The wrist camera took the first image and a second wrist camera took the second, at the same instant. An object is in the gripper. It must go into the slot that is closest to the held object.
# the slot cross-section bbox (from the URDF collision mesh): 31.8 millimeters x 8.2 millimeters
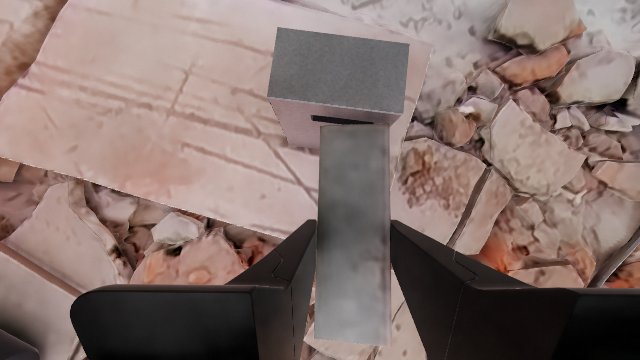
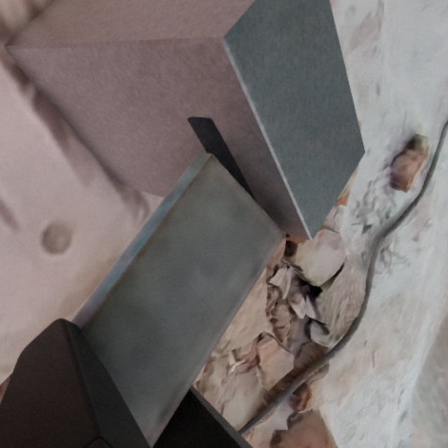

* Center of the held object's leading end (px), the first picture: [354, 125]
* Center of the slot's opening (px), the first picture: [343, 121]
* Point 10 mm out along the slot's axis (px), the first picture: [341, 142]
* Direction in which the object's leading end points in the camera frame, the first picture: [0.01, -1.00, 0.00]
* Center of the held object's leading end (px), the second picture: [244, 194]
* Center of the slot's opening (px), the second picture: [227, 168]
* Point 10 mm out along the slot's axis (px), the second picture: [204, 200]
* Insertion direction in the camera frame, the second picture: [0.54, -0.77, 0.34]
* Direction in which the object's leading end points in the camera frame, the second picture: [0.55, -0.81, 0.20]
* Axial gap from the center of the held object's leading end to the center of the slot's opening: 2.8 mm
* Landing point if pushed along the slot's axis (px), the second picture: [250, 185]
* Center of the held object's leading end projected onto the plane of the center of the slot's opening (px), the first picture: [355, 119]
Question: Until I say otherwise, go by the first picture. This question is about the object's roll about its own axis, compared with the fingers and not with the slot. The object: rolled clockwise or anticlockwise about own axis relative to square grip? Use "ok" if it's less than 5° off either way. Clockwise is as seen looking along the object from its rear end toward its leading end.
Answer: Anticlockwise
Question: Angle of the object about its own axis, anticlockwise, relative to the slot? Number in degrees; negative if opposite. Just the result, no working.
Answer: 11
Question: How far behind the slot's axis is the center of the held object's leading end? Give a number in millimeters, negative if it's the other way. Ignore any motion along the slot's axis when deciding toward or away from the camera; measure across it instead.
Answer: -4.3
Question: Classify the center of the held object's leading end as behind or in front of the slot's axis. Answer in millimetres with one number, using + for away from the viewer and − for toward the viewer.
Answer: -4.3
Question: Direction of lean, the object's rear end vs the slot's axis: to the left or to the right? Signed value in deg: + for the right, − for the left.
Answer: 6
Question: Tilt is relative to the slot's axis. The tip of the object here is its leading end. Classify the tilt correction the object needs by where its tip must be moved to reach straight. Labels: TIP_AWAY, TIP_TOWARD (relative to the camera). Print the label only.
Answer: TIP_AWAY
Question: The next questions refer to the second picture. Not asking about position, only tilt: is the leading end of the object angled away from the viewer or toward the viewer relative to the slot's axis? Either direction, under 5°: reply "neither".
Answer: Toward
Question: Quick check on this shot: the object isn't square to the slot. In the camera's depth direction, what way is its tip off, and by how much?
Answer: Toward the camera, 9°
